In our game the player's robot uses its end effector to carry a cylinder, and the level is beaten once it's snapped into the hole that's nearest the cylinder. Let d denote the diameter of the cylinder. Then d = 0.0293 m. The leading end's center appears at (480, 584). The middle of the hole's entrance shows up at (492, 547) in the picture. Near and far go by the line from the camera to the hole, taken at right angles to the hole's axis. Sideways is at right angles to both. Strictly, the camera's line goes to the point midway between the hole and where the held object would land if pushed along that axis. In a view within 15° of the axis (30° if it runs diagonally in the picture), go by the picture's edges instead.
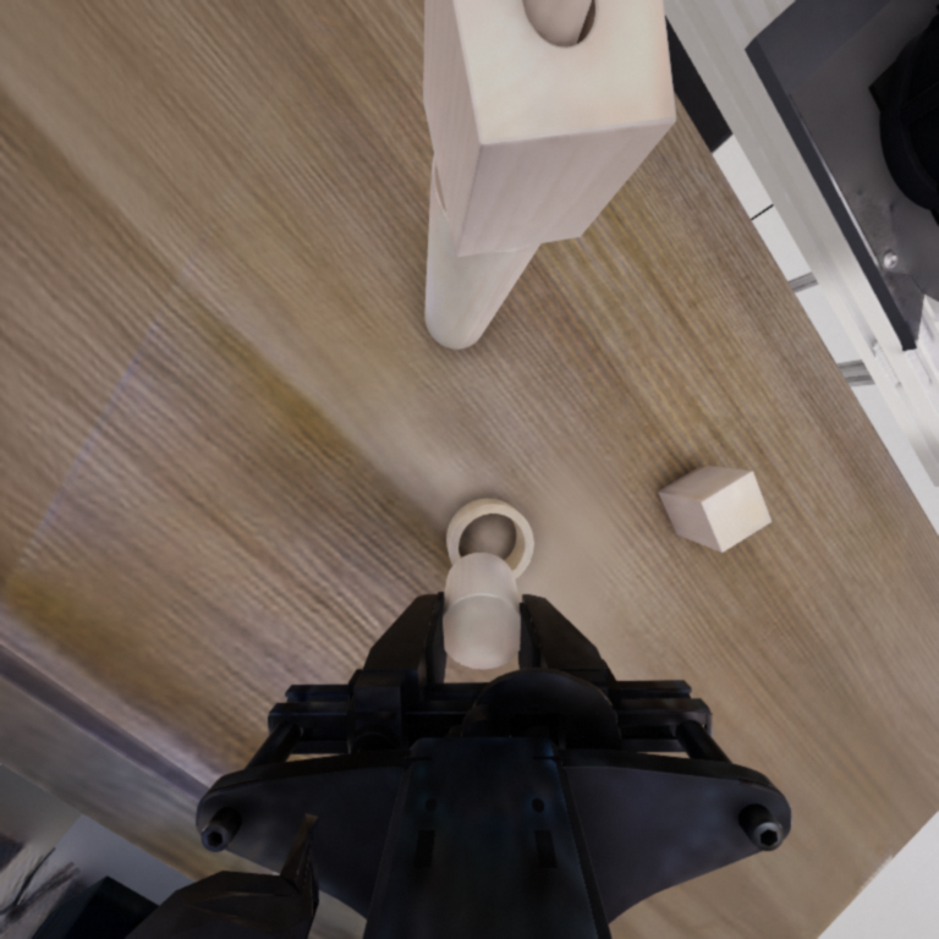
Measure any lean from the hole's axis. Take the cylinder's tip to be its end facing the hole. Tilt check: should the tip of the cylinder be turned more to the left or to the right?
left

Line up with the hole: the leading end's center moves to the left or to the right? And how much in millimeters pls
12 mm right

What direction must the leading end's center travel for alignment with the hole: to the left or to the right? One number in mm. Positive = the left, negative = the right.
-12
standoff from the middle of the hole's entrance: 18 mm
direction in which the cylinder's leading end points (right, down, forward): [0.02, -0.20, 0.98]
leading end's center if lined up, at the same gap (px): (501, 561)
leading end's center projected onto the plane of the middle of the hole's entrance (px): (474, 567)

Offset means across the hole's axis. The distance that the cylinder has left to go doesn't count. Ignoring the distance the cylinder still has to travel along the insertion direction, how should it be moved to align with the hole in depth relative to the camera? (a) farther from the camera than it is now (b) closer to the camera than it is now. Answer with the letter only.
b
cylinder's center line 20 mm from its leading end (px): (481, 613)
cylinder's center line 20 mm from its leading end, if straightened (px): (490, 608)
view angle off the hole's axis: 23 degrees
